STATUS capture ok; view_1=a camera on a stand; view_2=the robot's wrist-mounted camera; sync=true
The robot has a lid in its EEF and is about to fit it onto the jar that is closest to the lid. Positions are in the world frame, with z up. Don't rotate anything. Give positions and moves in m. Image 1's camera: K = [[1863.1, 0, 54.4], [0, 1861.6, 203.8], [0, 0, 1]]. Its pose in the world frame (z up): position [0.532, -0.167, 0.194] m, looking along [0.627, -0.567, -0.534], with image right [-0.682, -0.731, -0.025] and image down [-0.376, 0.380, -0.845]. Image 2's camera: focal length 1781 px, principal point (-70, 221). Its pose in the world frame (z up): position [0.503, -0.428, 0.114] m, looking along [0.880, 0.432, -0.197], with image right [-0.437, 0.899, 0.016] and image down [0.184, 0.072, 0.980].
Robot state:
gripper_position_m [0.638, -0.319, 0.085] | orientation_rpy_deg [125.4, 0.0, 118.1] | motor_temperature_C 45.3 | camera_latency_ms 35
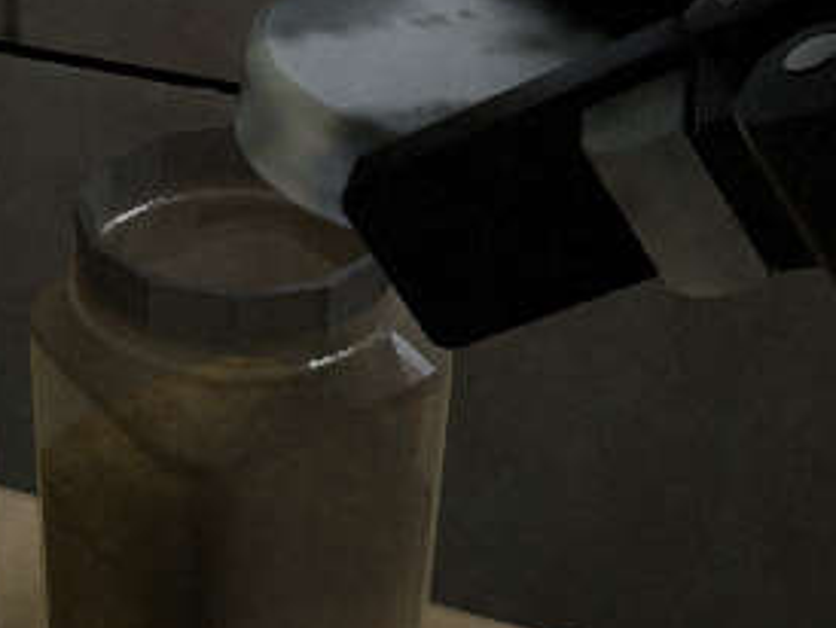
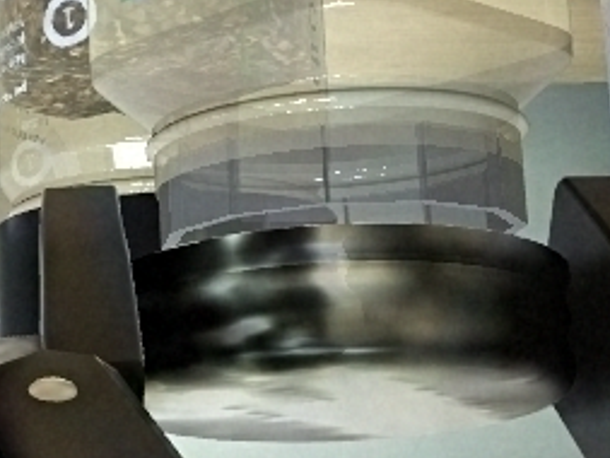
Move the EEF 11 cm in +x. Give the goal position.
[0.748, -0.319, 0.085]
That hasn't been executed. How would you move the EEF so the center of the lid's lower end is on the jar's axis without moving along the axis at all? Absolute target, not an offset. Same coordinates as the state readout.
[0.653, -0.305, 0.085]
